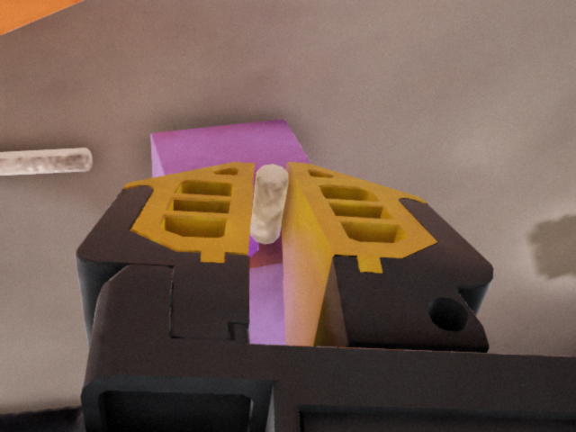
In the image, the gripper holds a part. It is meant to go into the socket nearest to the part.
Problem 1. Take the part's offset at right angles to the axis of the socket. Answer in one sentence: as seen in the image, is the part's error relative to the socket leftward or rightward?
Its error is rightward.

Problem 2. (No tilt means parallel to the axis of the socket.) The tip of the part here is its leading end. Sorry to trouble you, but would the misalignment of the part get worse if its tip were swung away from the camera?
Yes

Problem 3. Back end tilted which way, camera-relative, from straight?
Toward the camera.

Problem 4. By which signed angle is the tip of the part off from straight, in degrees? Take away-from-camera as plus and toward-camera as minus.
+8°
